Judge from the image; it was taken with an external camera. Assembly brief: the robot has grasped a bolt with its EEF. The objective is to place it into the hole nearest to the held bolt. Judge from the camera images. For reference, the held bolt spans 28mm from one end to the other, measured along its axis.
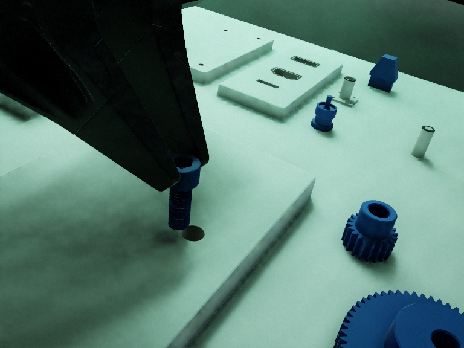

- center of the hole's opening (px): (192, 233)
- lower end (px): (178, 223)
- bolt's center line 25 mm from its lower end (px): (182, 170)
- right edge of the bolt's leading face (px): (189, 224)
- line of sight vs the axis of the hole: 49°
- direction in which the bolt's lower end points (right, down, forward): [-0.11, 0.81, 0.57]
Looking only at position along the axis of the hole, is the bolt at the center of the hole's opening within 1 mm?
no
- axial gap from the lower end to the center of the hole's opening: 5.1 mm
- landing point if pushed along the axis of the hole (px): (177, 233)
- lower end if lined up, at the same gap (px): (194, 223)
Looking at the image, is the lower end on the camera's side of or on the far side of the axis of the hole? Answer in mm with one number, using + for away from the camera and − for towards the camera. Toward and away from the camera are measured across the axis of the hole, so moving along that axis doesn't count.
-1.4
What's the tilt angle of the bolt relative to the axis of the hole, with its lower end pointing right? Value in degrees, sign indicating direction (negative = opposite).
2
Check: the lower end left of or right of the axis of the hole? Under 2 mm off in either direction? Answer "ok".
left
